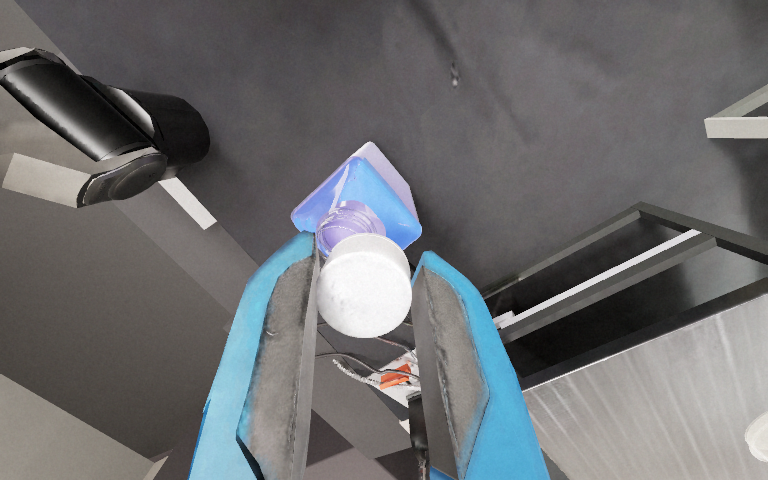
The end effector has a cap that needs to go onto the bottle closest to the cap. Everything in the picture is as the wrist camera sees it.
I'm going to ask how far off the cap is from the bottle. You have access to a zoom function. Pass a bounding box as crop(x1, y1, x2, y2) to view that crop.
crop(280, 170, 460, 350)
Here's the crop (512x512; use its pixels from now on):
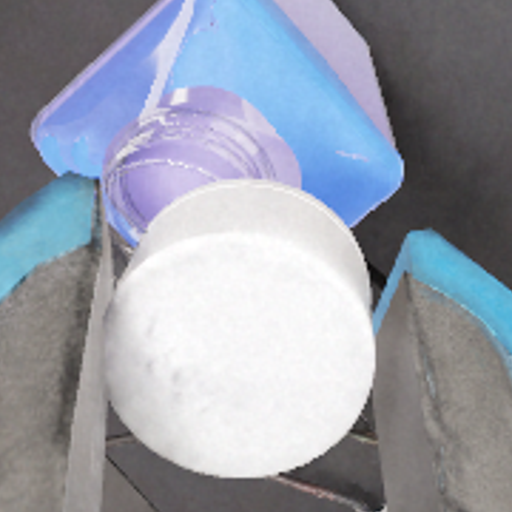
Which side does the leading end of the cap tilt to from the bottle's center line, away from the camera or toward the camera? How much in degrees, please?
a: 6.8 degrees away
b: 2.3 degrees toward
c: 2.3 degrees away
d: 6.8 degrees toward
a
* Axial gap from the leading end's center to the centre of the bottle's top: 19.3 mm
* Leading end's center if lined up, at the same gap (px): [149, 291]
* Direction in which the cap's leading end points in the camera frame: [0.02, -0.31, 0.95]
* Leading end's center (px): [248, 293]
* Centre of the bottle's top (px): [170, 238]
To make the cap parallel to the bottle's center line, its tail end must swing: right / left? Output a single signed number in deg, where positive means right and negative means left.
1.7
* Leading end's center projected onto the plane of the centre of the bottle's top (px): [257, 239]
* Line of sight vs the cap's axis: 25.6 degrees
